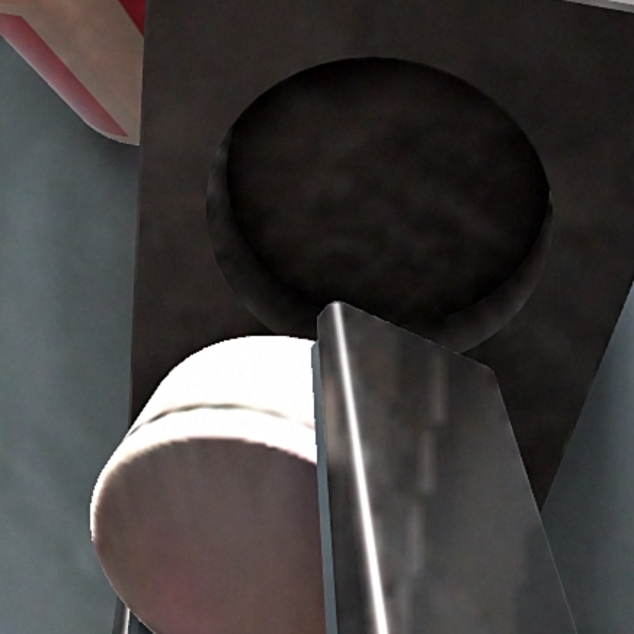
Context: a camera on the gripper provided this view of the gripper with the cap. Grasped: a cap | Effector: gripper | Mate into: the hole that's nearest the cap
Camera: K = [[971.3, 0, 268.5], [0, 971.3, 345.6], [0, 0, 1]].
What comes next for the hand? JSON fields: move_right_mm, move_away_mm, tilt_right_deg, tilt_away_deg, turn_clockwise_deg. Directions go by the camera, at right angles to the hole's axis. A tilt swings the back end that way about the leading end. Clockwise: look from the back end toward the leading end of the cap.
{"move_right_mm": 1.7, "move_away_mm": -26.2, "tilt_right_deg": 5, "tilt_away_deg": 1, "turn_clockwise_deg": 0}
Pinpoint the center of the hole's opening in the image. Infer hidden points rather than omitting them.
[373, 228]
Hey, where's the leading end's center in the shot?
[296, 467]
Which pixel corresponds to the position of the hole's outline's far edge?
[337, 362]
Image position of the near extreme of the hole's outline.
[417, 62]
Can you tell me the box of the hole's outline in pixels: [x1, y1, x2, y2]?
[205, 58, 552, 368]
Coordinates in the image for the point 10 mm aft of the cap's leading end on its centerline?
[275, 519]
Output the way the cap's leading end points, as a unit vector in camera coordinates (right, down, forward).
[0.29, -0.53, 0.80]
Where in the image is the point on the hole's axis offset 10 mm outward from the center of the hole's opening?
[363, 267]
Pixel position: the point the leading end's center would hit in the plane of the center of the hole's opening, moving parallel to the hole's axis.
[319, 382]
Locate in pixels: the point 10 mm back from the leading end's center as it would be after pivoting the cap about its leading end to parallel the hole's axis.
[282, 522]
